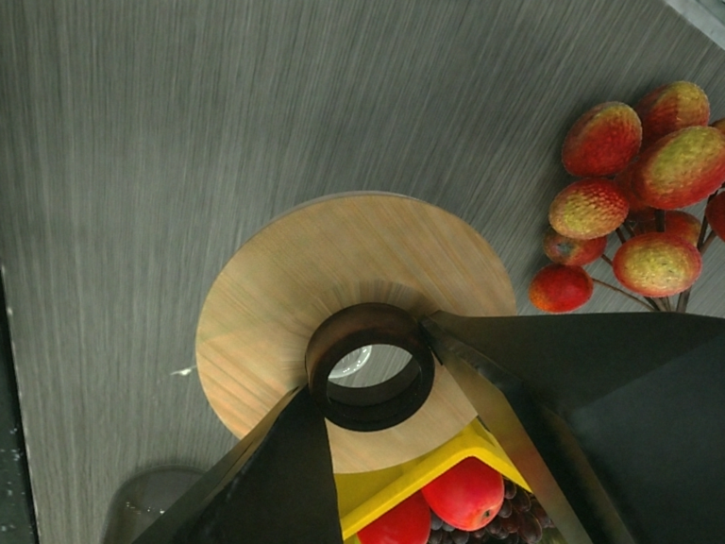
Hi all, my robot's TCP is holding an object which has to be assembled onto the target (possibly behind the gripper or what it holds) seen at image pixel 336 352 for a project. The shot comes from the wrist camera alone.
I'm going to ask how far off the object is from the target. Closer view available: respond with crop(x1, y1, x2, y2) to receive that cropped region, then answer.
crop(170, 144, 570, 544)
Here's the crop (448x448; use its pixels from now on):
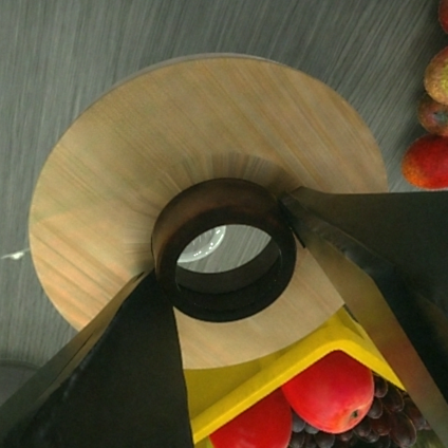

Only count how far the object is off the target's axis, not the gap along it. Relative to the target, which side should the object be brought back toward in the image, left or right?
Left

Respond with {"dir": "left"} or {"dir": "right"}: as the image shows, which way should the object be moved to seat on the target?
{"dir": "left"}

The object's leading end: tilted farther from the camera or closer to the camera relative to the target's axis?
Farther

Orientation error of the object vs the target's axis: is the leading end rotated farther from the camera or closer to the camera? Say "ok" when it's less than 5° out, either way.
Farther

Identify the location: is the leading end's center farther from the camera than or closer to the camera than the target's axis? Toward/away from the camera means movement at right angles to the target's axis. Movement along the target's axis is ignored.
Closer

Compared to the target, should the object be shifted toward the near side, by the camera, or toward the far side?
Toward the far side, 13.3 mm.

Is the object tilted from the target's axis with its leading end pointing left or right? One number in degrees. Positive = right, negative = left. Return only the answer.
1.3

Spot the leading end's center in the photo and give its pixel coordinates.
x=216, y=220

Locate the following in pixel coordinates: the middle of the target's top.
x=186, y=234

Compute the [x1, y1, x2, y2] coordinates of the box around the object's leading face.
[41, 53, 369, 342]

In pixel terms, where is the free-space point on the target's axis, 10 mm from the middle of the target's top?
x=189, y=251

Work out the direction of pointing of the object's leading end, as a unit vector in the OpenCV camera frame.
[-0.15, -0.34, 0.93]

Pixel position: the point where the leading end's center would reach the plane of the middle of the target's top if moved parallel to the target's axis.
x=210, y=202

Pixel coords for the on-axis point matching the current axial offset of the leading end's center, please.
x=190, y=254
